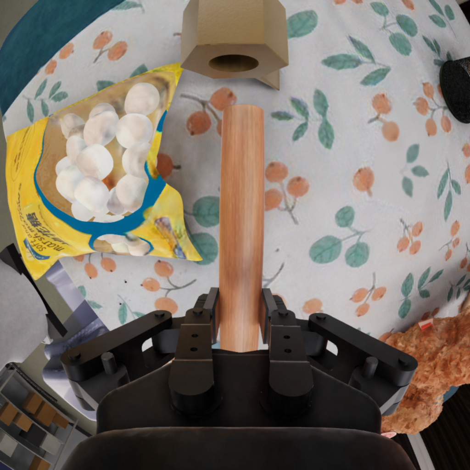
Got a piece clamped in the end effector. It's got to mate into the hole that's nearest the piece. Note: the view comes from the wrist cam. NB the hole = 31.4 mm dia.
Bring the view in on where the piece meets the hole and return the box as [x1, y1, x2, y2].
[110, 10, 370, 270]
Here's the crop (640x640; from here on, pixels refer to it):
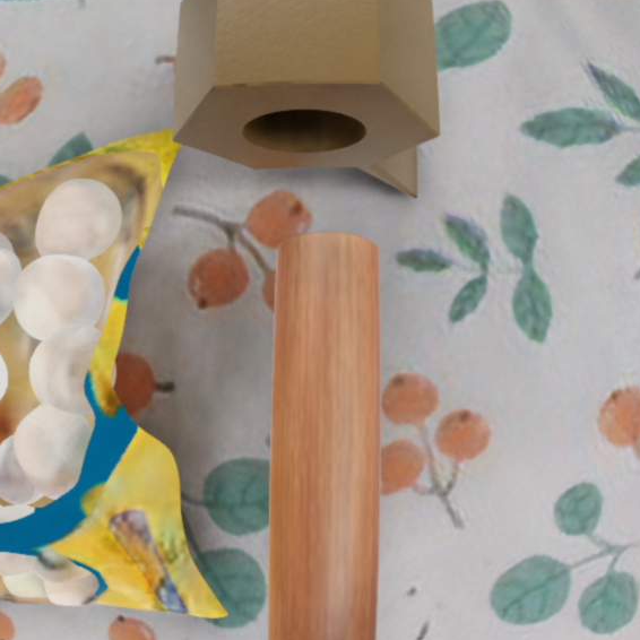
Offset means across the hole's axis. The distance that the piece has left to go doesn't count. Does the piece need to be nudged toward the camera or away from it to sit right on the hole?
Toward it
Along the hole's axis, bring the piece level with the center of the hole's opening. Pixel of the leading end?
[328, 136]
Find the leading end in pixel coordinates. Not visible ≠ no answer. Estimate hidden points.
[328, 251]
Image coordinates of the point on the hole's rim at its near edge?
[303, 108]
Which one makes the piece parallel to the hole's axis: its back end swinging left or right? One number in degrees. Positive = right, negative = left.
0.5
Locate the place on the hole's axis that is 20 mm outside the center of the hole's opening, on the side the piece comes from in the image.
[304, 202]
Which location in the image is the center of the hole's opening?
[304, 132]
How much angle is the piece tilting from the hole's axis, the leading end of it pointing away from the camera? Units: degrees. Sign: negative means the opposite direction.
11.9
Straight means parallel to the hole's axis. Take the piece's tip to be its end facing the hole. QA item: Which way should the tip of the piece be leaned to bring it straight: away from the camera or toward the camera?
The tip should be leaned 11.9° toward the camera.
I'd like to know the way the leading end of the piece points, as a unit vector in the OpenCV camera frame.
[0.01, -0.99, -0.14]
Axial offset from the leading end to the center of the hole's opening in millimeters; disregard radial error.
32.9 mm
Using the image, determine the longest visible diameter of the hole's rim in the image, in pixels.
124 px
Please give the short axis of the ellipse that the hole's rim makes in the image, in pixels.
43 px
